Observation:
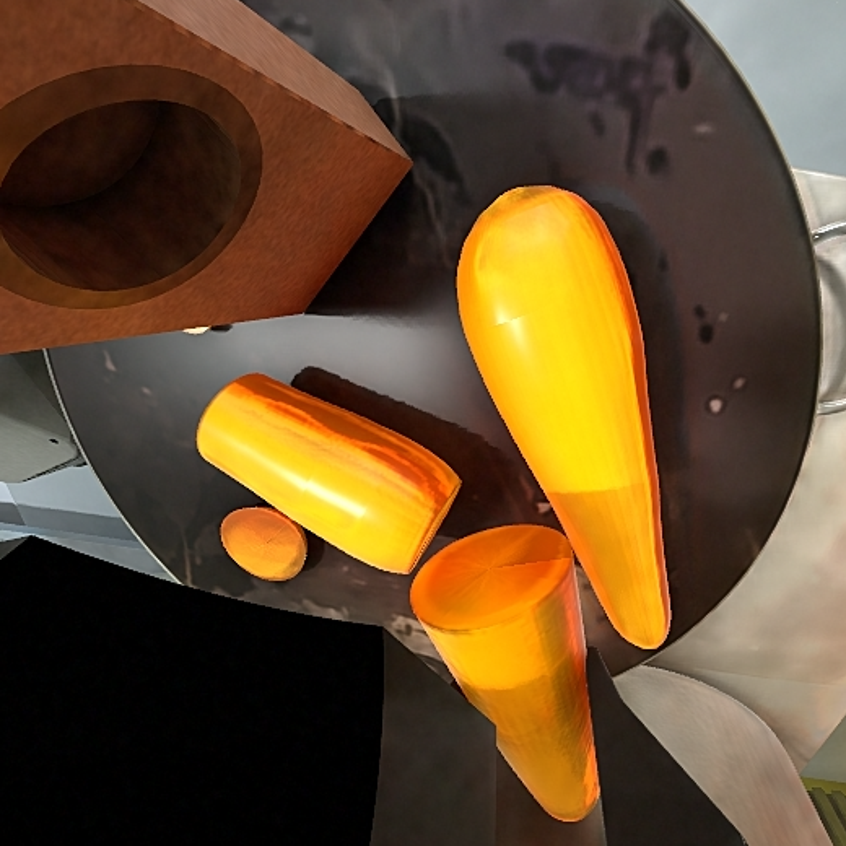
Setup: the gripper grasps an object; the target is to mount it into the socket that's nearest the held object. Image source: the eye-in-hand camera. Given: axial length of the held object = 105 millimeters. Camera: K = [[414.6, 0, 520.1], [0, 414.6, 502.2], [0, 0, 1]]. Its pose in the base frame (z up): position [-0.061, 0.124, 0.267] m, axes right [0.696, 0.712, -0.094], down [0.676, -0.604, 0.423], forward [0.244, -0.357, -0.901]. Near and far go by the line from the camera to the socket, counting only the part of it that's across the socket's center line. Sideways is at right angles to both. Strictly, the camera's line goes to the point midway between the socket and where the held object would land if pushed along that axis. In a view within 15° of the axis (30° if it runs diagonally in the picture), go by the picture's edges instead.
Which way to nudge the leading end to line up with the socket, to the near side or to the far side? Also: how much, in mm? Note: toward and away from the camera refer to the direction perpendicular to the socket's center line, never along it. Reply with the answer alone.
0.3 mm to the far side

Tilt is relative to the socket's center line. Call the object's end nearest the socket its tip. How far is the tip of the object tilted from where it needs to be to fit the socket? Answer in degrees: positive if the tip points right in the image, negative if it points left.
+20.9°

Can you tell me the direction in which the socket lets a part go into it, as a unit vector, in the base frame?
[-1.00, 0.07, 0.00]

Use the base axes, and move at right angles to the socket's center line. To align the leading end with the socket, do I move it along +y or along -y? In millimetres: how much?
0.6 mm +y

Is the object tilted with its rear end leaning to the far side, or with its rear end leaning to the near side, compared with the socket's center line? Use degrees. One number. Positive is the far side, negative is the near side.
16.4

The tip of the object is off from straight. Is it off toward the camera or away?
toward

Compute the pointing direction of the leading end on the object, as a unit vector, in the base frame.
[-0.86, 0.50, 0.05]
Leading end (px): (490, 568)
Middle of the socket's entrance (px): (142, 208)
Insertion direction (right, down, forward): [-0.64, -0.72, -0.27]
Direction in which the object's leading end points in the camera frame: [-0.25, -0.87, -0.44]

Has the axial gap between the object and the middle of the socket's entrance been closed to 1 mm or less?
No
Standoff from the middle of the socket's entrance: 107.3 mm
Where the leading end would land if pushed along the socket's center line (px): (138, 209)
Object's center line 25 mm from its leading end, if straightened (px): (548, 626)
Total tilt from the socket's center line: 26.3 degrees
